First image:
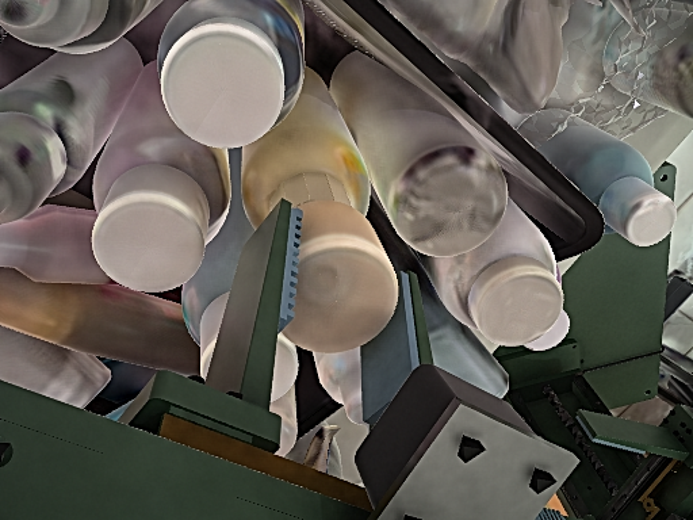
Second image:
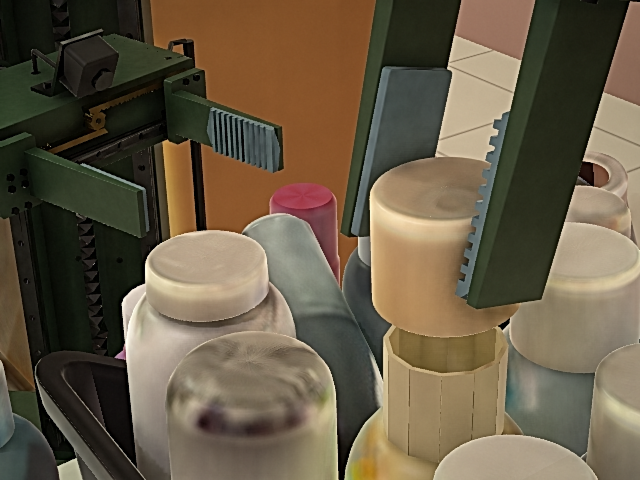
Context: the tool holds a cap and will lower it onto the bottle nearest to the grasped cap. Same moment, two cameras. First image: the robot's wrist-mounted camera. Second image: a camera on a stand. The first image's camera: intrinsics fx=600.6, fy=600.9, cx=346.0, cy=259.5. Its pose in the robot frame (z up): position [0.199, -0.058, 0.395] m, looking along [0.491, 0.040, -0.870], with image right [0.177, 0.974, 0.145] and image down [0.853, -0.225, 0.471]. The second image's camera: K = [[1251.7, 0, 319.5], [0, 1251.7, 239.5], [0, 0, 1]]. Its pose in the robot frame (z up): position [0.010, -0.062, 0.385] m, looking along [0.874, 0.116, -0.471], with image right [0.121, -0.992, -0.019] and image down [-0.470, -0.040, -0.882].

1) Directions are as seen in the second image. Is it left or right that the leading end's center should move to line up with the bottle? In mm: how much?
Right, 0.1 mm
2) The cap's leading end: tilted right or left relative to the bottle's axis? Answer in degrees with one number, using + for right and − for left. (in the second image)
+3
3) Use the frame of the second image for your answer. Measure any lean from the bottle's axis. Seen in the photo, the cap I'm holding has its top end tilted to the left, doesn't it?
Yes
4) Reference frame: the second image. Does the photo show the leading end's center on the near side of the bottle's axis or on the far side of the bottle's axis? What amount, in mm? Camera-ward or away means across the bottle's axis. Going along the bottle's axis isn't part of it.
Near side, 3.3 mm
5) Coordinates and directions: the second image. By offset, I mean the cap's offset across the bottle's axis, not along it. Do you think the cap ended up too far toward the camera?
Yes
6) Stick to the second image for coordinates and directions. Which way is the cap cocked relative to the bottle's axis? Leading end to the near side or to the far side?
Far side
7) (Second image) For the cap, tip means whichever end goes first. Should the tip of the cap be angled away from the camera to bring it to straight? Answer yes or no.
no
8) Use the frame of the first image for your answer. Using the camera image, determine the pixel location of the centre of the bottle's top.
[317, 242]
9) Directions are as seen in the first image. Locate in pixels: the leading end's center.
[321, 254]
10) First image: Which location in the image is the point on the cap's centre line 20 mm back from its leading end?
[330, 282]
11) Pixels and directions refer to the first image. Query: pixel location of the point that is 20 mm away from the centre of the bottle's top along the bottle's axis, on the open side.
[324, 268]
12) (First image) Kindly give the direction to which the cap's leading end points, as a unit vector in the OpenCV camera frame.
[-0.18, -0.43, 0.88]
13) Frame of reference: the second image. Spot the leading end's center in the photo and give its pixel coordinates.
[446, 296]
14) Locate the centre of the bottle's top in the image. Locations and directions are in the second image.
[445, 341]
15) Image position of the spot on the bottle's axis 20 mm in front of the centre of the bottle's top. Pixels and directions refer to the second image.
[447, 277]
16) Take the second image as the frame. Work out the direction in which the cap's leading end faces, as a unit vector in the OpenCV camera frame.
[0.07, 0.87, 0.49]
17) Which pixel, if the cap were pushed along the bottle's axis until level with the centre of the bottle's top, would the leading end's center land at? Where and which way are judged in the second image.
[445, 347]
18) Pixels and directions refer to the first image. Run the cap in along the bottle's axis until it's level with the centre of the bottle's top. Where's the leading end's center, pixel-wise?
[316, 234]
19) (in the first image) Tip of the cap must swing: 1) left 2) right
2
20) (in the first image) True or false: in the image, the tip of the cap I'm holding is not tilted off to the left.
False
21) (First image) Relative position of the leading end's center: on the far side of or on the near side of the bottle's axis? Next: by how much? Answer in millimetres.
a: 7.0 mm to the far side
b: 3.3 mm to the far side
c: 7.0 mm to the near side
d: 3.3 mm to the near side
d
